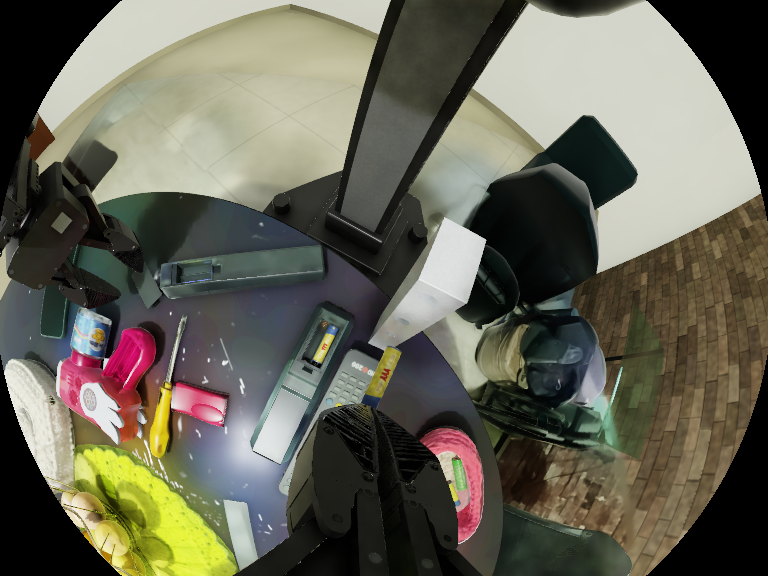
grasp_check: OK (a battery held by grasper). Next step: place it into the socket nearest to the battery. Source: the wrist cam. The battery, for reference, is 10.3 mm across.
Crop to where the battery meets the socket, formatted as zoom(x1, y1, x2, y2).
zoom(340, 280, 470, 410)
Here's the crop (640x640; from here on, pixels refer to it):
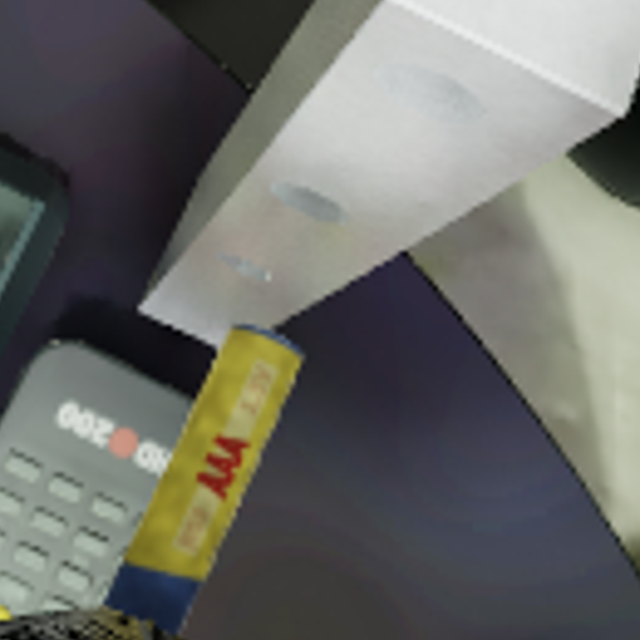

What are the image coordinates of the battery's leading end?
(268, 337)

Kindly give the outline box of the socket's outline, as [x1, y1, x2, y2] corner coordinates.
[271, 183, 350, 224]

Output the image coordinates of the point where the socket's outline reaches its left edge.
(271, 186)

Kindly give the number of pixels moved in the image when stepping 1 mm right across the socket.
7.4

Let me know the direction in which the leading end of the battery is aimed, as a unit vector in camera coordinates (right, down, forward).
[0.41, -0.83, 0.39]

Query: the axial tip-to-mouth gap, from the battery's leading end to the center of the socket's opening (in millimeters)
19.1 mm

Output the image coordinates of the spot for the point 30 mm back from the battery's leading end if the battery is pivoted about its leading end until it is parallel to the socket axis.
(173, 547)

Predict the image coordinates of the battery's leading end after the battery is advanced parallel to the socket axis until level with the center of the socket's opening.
(325, 209)

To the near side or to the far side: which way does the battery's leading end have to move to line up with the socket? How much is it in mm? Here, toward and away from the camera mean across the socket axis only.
Can't tell exactly from this view: somewhere between 2.0 mm to the near side and 9.0 mm to the far side. I'd look again from closer, or from another side.

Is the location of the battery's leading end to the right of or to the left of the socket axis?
right

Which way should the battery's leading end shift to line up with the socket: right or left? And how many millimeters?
left, 2.1 mm

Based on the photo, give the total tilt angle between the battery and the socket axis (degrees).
2°
